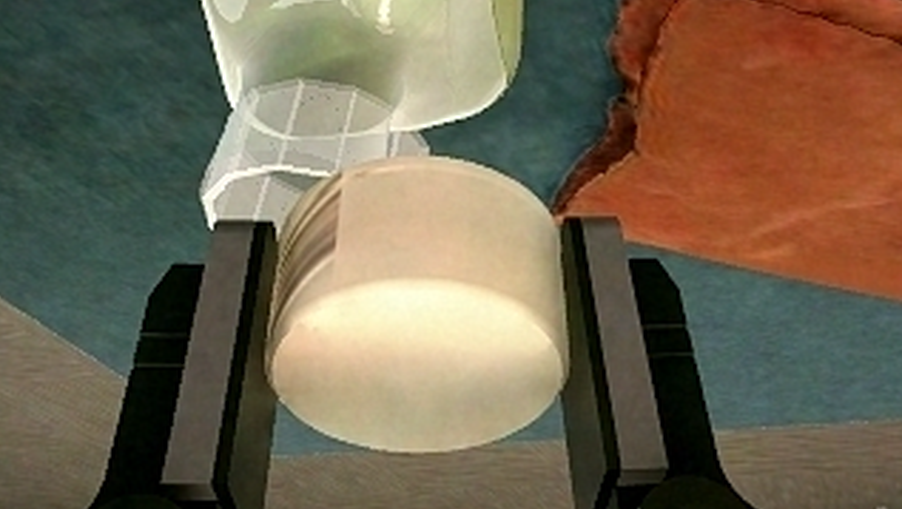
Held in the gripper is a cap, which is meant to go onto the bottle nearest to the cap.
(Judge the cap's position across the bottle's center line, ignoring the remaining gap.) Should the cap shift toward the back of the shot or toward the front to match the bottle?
Toward the back

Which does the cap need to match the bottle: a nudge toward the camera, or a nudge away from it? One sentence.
It needs a nudge away from the camera.

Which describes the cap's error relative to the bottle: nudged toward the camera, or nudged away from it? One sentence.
It's nudged toward the camera.

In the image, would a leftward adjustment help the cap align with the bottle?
Yes

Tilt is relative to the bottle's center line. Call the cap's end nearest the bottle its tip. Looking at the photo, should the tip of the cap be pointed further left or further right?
It should be pointed further right.

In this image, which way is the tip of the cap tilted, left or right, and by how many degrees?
Left, 5 degrees

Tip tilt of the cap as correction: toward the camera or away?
As correction, the tip should be tilted 11° toward the camera.

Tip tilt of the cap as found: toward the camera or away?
As found, the tip is tilted 11° away from the camera.
